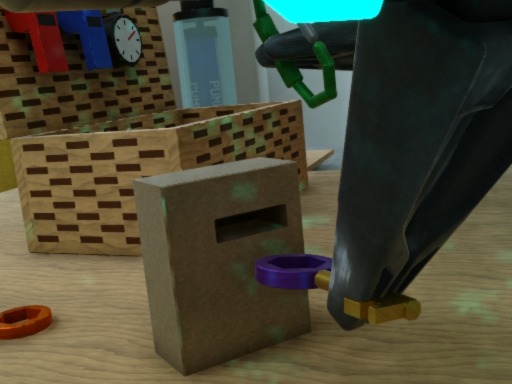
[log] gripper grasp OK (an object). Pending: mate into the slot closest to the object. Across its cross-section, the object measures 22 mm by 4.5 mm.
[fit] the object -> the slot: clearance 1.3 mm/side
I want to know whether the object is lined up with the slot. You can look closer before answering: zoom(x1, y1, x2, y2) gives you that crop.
zoom(140, 84, 440, 384)
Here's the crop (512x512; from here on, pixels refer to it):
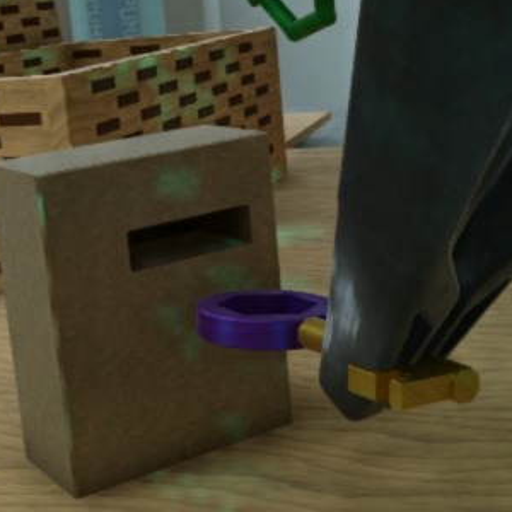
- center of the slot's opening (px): x=191, y=237
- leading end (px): x=228, y=305
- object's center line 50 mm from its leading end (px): x=448, y=380
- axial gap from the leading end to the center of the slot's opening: 13 mm
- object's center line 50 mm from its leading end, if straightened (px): x=446, y=386
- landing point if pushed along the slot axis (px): x=189, y=290

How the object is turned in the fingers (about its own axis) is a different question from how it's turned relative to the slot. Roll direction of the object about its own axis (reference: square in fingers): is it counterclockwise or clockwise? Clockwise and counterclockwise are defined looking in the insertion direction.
clockwise

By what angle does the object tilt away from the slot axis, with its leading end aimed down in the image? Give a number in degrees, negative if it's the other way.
+1

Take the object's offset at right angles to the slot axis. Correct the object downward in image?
No

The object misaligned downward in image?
Yes

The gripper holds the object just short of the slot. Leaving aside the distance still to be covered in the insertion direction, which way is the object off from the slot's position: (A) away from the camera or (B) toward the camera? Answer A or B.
A

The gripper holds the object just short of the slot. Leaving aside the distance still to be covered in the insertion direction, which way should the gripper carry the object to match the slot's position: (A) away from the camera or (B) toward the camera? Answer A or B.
B

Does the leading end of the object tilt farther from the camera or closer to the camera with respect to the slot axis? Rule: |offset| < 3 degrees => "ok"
ok

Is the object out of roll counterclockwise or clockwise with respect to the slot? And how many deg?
clockwise, 7 degrees
